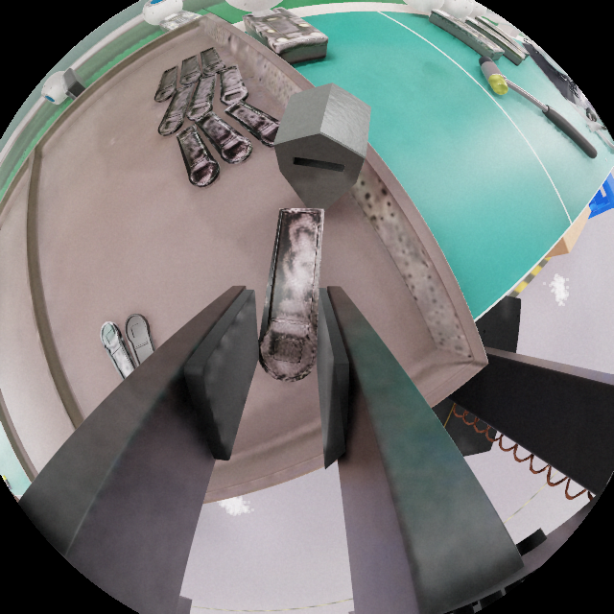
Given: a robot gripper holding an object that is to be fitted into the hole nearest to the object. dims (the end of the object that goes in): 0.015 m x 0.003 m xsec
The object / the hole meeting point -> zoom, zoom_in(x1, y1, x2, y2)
zoom_in(190, 100, 460, 370)
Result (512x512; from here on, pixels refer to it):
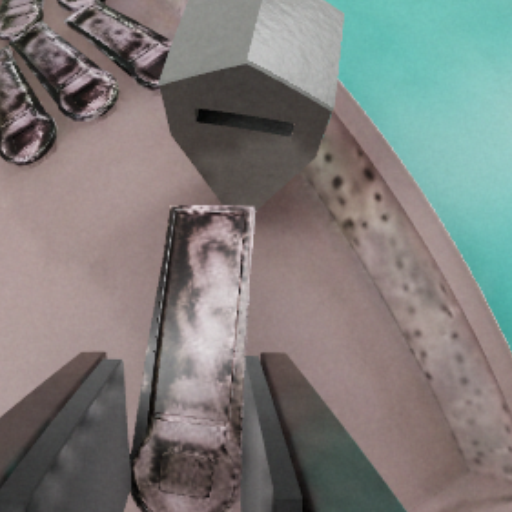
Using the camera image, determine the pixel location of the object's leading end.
(212, 207)
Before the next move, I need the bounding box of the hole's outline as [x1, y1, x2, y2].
[194, 108, 294, 137]
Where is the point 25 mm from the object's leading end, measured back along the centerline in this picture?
(197, 349)
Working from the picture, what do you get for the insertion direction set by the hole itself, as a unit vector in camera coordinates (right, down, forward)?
[0.19, -0.98, 0.00]
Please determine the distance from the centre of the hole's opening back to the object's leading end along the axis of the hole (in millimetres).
13.6 mm
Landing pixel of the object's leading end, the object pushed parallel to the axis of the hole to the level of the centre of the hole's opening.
(227, 143)
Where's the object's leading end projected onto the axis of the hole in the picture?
(228, 190)
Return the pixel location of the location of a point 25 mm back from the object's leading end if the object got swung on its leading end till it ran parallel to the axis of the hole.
(183, 347)
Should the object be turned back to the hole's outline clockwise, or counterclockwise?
clockwise
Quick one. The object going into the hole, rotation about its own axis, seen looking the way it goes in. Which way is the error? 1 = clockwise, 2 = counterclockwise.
2
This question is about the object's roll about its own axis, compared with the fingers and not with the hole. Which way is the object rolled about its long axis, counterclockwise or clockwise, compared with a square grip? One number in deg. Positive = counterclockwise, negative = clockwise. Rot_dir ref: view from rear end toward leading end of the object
11
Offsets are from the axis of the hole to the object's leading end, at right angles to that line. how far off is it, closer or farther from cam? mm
farther, 8.3 mm
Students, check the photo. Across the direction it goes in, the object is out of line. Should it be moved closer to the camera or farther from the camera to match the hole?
Closer
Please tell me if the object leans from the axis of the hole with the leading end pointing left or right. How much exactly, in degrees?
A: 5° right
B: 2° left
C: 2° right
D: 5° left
D
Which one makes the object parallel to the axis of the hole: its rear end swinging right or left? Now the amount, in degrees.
left, 5°
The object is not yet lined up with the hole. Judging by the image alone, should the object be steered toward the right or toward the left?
Toward the right
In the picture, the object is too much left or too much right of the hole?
Too much left
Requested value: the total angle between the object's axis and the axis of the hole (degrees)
5°
